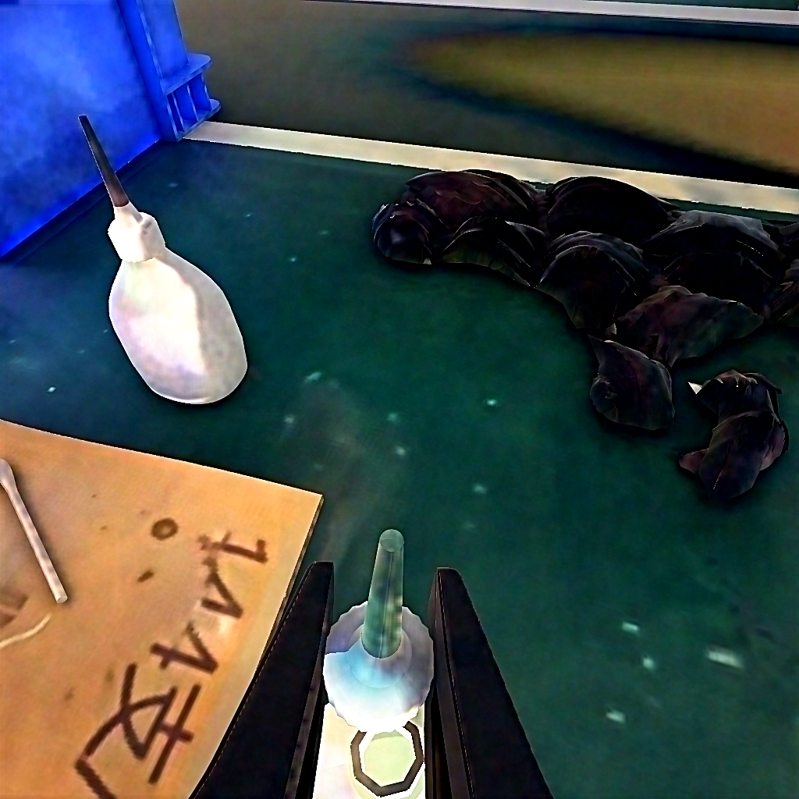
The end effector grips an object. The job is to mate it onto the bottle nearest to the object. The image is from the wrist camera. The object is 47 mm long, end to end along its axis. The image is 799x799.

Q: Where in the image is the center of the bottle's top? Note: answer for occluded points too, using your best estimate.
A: x=386, y=752

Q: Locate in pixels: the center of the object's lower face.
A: x=377, y=674

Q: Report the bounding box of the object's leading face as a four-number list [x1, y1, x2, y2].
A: [324, 620, 430, 734]

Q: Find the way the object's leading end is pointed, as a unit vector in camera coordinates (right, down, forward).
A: [-0.06, 0.63, 0.77]

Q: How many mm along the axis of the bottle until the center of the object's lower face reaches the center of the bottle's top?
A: Can't tell exactly when looking along the axis: probably 9 to 20 mm. A side view would help.

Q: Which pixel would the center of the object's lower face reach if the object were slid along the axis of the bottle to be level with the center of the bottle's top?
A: x=383, y=697

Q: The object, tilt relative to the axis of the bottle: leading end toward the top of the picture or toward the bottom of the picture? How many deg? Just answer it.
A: Up, 1°

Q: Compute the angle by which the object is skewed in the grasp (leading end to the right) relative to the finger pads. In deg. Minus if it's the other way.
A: 1

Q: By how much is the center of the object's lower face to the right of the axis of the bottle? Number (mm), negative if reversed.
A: -1

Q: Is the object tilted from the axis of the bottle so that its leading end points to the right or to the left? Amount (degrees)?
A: Left, 5°

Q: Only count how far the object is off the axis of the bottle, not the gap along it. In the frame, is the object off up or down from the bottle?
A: up

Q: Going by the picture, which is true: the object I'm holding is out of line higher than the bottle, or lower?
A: higher
